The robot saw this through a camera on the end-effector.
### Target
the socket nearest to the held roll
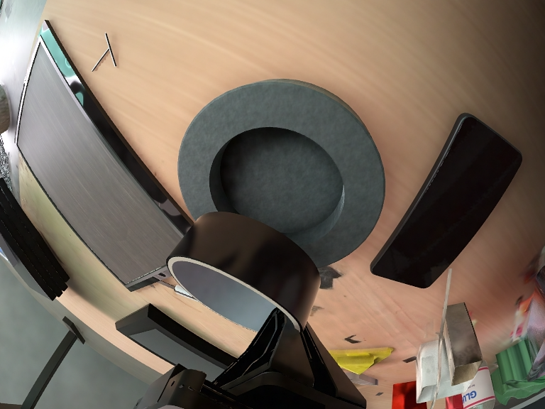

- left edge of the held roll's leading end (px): (194, 230)
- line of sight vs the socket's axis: 33°
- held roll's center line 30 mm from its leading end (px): (229, 304)
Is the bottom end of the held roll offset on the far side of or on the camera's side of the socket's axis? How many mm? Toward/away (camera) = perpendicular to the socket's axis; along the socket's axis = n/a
far side, 33 mm
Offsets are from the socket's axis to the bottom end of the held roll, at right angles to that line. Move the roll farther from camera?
No
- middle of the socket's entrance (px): (273, 195)
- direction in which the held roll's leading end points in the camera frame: [0.39, -0.66, 0.65]
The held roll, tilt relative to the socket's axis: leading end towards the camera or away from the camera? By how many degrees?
towards, 15°
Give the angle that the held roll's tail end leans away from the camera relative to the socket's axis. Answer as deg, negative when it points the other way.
+15
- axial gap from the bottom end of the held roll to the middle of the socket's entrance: 27 mm
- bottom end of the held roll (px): (253, 262)
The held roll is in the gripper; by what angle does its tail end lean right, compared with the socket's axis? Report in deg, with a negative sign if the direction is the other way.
-7
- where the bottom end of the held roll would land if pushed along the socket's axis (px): (263, 235)
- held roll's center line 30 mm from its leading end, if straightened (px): (237, 302)
